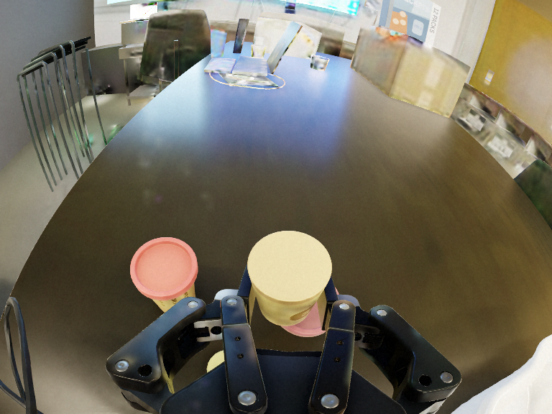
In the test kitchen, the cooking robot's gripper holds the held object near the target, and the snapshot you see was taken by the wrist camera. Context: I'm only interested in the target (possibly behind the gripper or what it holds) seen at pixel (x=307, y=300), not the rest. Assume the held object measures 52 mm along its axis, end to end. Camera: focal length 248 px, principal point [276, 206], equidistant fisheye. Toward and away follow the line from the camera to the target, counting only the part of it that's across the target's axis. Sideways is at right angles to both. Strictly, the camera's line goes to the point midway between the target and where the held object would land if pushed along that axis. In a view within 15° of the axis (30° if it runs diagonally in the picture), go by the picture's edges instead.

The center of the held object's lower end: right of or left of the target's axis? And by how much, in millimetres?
14 mm left
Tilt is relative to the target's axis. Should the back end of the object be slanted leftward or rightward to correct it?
It should be slanted rightward.
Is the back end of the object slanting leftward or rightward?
It slants leftward.
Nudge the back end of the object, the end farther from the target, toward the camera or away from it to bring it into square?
Away from it
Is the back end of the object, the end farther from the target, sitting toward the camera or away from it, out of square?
Toward the camera
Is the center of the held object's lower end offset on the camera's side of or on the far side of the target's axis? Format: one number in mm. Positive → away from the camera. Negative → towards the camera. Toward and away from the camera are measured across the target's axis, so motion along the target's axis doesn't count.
-12
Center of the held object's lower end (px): [285, 301]
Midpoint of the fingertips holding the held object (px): [287, 278]
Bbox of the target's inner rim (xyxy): [277, 274, 336, 328]
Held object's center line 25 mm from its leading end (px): [287, 286]
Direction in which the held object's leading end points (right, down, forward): [-0.02, 0.72, 0.70]
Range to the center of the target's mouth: 19.0 cm
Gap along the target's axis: 4 mm
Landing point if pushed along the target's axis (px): [284, 304]
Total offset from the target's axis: 18 mm
